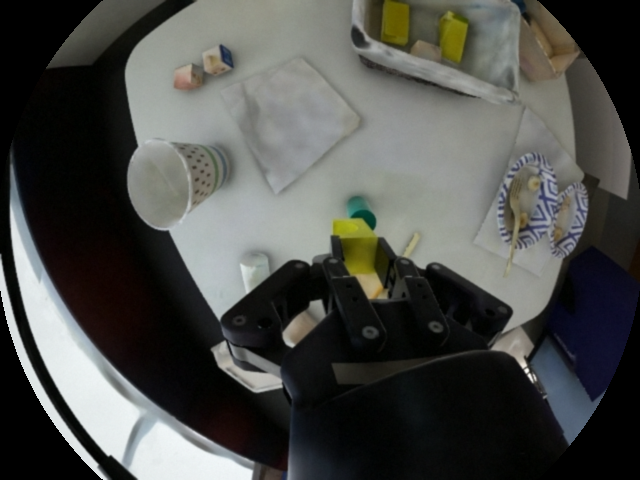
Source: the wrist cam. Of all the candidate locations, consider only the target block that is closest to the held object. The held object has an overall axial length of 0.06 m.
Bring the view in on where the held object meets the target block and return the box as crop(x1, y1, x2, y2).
crop(300, 210, 400, 310)
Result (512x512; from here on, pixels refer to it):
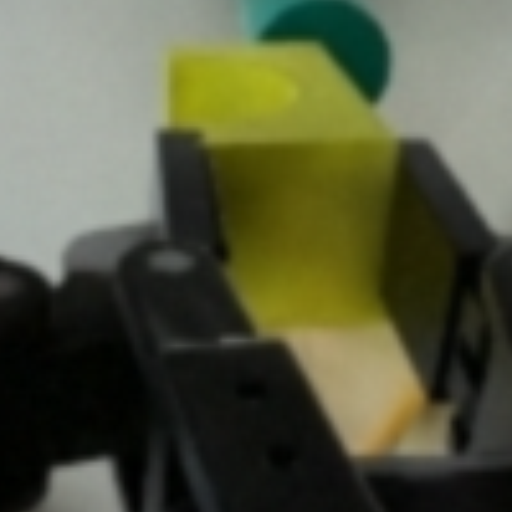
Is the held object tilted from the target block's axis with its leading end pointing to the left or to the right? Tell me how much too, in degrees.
Left, 5°
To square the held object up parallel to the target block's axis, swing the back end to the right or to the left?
Left
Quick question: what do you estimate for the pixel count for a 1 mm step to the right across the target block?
5.0
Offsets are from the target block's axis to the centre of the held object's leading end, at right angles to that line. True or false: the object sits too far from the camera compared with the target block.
True
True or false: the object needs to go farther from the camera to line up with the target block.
False
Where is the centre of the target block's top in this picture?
(322, 67)
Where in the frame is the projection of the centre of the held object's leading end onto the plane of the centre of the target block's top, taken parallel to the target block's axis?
(239, 96)
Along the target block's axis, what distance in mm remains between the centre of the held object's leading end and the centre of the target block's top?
Can't tell exactly at this size: probably 0 to 21 mm. A closer look would help.
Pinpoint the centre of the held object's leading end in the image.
(242, 117)
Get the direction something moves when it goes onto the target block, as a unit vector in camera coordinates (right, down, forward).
[0.05, -0.42, 0.91]
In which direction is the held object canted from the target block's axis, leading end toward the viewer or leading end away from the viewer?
Away
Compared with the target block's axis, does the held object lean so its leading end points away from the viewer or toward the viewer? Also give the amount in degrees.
Away, 5°
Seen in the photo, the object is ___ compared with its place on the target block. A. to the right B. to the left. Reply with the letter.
B
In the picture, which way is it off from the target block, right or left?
left
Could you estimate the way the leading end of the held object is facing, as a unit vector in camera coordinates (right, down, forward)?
[-0.01, -0.32, 0.95]
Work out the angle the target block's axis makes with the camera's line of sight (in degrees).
22°
